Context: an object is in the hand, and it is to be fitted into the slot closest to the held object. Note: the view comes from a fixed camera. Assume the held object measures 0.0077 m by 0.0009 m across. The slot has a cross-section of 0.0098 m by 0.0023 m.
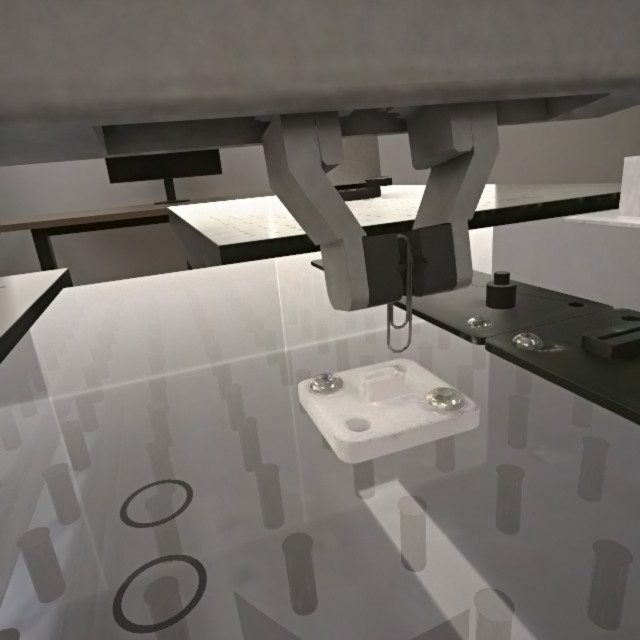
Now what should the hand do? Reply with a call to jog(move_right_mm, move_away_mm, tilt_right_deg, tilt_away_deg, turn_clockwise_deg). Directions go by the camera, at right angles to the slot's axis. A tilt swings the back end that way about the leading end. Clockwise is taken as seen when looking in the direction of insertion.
jog(-5.3, -5.6, -2, 6, 0)
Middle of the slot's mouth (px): (381, 374)
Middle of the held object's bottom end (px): (399, 352)
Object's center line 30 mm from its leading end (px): (400, 251)
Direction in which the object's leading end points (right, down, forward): [0.06, 0.91, 0.41]
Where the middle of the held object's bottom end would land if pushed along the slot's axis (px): (399, 365)
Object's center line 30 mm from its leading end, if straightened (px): (395, 249)
